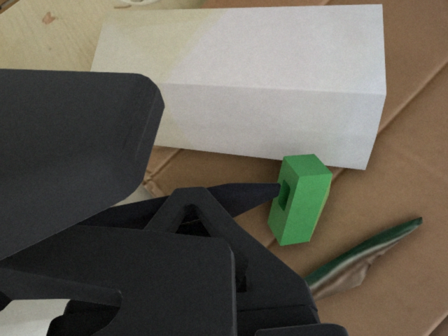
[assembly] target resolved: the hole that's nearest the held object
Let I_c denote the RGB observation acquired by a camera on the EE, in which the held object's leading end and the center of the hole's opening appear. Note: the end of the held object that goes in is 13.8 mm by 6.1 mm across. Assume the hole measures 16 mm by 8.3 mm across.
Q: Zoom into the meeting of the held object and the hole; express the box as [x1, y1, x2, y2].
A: [210, 130, 310, 230]
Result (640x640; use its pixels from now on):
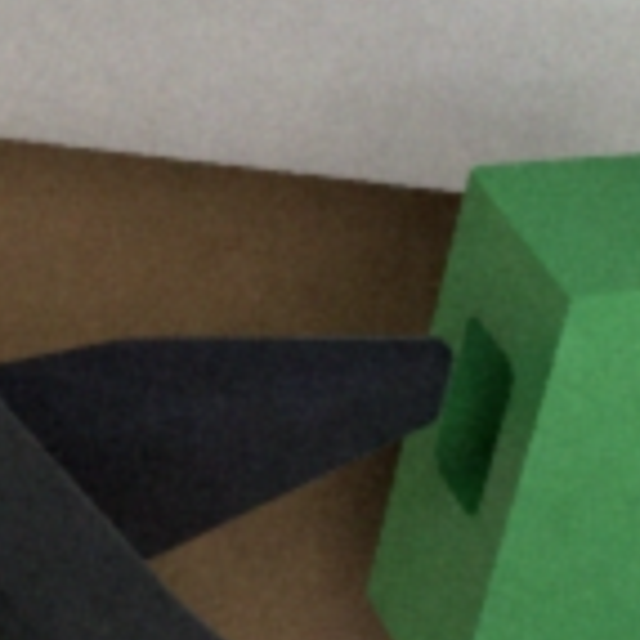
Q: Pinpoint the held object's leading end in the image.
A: [445, 376]
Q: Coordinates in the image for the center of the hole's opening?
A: [472, 417]
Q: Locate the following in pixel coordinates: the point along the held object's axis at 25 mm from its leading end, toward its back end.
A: [152, 448]
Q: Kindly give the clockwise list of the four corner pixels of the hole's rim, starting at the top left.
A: [471, 308], [516, 371], [473, 526], [431, 460]
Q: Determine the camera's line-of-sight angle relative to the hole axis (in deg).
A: 63.1°
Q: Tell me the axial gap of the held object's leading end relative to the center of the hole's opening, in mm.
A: 2.7 mm
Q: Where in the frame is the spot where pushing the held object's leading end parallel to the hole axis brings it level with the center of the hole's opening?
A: [476, 373]
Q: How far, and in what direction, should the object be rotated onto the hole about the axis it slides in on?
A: 8.7 degrees counterclockwise
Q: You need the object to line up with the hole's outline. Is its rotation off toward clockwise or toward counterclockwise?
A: It's off toward clockwise.
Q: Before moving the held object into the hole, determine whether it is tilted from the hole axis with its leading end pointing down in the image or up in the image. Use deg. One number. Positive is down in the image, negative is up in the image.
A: -7.1
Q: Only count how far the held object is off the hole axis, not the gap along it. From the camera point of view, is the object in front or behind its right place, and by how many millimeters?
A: In front, 1.6 mm
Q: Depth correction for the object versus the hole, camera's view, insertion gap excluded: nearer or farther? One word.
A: farther
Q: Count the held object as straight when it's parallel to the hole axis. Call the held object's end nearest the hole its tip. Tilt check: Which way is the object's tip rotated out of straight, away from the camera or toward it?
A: The tip is rotated 3.6° toward the camera.
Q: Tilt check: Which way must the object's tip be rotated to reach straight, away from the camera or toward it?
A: The tip must be rotated 3.6° away from the camera.
